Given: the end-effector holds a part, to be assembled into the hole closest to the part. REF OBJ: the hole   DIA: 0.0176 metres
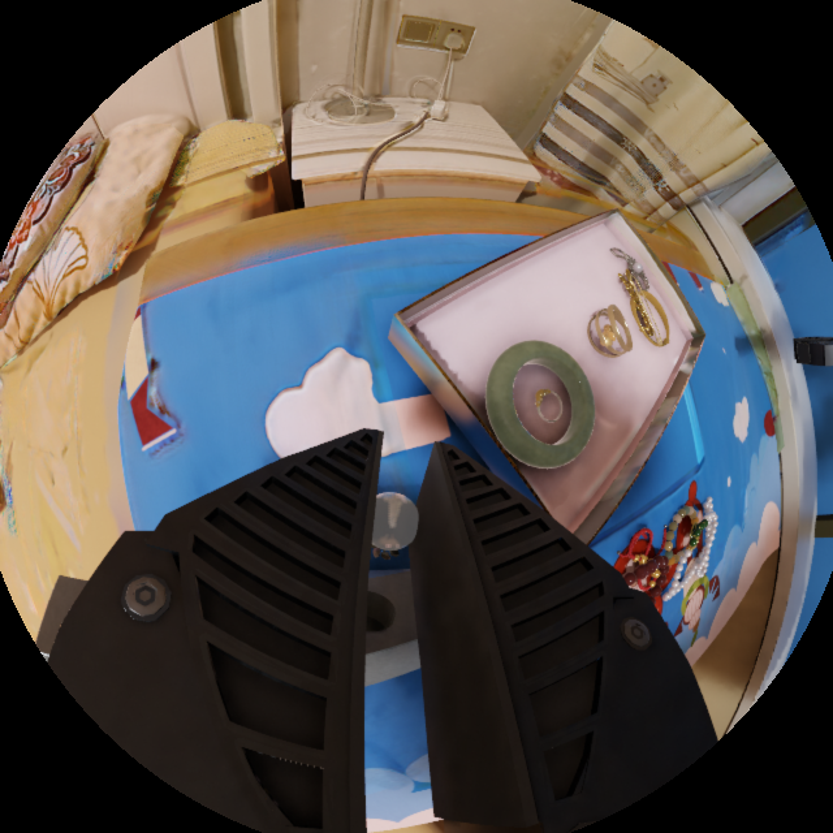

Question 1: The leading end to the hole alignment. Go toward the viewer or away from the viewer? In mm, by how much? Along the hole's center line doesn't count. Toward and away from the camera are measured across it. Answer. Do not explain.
0.3 mm away
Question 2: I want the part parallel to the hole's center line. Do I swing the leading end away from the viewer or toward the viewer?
toward
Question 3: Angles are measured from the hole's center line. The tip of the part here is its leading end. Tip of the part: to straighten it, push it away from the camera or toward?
Toward
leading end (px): (382, 555)
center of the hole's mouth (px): (367, 610)
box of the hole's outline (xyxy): [339, 590, 396, 631]
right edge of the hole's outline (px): (396, 616)
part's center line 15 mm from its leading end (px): (390, 521)
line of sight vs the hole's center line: 42°
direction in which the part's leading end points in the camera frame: [-0.19, 0.84, 0.50]
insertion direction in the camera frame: [-0.23, 0.96, 0.18]
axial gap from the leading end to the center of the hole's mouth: 23.1 mm
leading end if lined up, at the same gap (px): (381, 554)
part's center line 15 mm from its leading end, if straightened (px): (394, 508)
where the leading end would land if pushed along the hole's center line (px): (369, 611)
